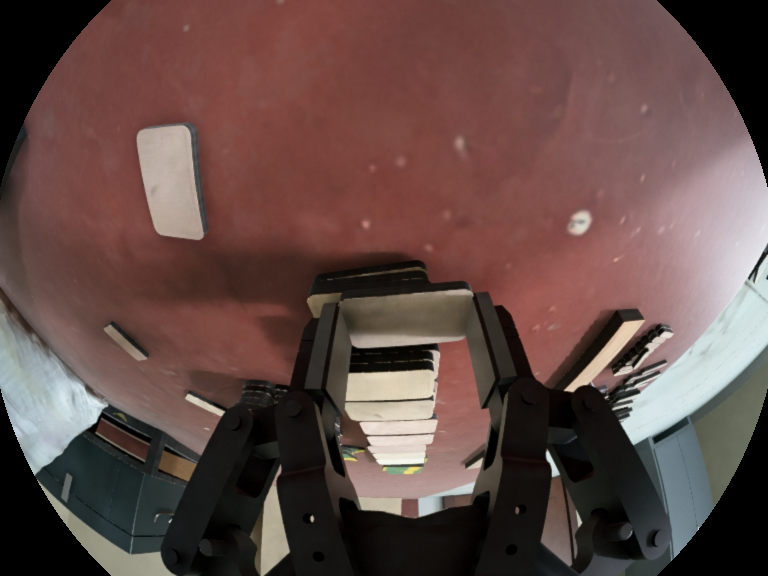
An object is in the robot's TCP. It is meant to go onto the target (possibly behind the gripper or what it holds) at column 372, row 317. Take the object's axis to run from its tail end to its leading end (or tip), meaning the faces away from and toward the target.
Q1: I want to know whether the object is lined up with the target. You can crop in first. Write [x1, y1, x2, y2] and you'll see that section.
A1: [230, 120, 540, 430]
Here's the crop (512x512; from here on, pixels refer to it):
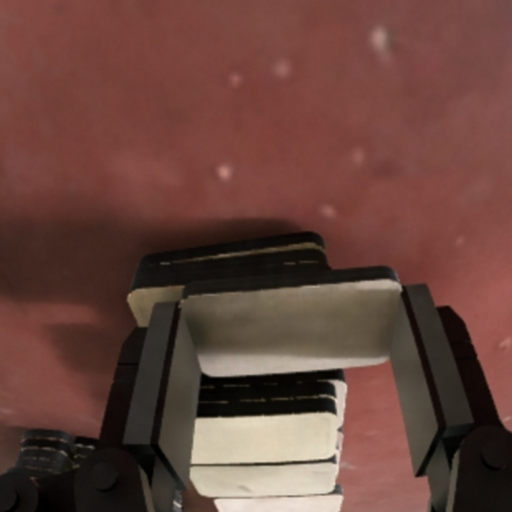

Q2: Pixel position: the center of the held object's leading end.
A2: (292, 319)

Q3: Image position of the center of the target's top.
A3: (235, 326)

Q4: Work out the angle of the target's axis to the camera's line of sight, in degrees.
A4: 49

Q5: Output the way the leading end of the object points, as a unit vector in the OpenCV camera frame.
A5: [0.02, -0.66, 0.75]

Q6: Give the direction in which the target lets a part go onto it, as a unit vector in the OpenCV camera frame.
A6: [0.02, -0.68, 0.73]

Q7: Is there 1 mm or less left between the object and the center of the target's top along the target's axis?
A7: Yes

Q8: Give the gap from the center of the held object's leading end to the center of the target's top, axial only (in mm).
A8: 0.5

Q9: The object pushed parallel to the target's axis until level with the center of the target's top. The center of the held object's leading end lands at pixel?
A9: (292, 317)

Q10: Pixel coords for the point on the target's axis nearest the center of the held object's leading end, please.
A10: (235, 327)

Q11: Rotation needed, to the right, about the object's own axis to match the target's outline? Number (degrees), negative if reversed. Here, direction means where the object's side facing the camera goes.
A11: 0

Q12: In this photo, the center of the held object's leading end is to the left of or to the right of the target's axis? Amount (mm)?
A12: 13.3 mm right

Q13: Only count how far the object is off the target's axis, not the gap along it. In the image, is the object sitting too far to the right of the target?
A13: Yes

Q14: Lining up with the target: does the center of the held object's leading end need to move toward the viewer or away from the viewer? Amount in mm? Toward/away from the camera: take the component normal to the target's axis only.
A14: 3.2 mm away

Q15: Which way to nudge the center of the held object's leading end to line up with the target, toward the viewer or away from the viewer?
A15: Away

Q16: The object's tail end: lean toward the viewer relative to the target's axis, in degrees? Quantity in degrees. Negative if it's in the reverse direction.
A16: 1

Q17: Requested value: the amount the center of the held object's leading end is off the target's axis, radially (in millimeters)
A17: 13.7
